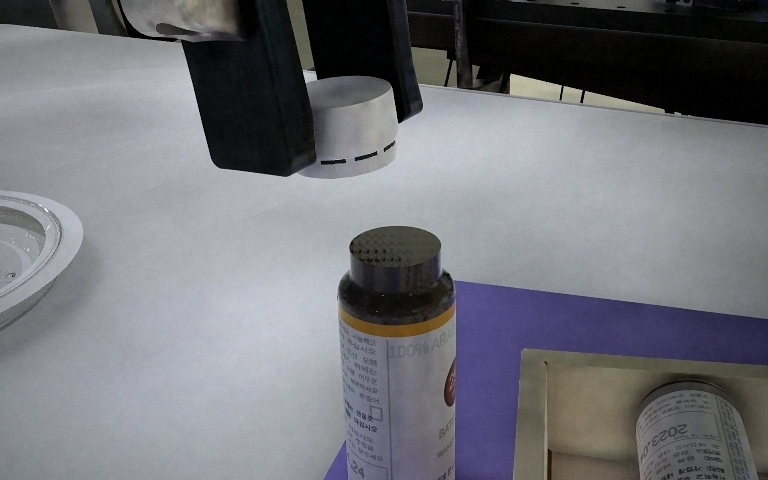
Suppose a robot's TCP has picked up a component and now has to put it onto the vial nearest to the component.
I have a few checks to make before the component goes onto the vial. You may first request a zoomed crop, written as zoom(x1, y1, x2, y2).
zoom(130, 10, 470, 350)
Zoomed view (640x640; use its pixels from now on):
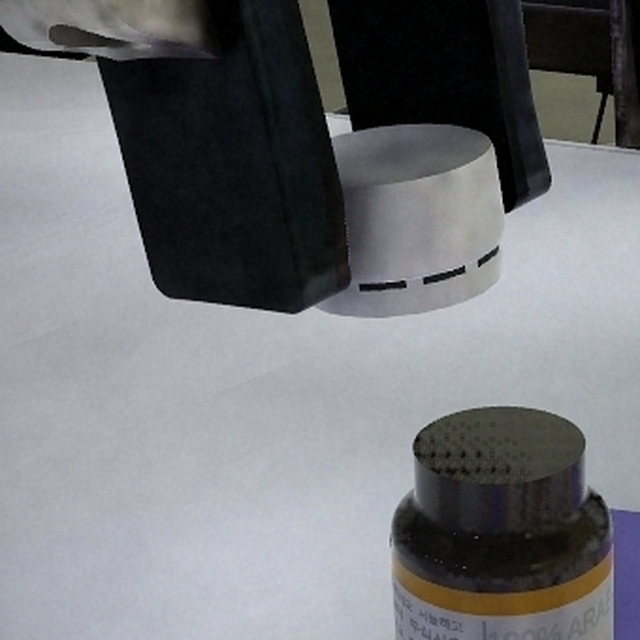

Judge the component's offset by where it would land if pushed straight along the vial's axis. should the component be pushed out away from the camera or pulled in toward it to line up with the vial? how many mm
pulled in toward the camera, 3.5 mm

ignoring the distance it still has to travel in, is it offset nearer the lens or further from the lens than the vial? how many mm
further from the lens, 3.5 mm

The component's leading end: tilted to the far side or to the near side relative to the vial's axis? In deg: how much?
Near side, 1 degree

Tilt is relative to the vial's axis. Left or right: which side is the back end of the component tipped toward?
Left

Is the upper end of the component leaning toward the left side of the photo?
Yes

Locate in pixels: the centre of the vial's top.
(499, 442)

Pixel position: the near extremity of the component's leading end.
(402, 317)

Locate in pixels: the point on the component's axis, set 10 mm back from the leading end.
(390, 186)

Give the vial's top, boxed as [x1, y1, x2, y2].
[412, 406, 586, 483]

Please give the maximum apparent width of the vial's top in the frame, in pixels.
174 px

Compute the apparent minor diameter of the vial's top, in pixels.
77 px

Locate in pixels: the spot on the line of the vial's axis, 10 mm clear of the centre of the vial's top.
(496, 355)

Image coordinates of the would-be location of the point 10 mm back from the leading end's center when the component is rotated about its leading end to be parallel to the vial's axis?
(397, 186)

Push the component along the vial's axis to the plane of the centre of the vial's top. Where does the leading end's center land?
(412, 432)
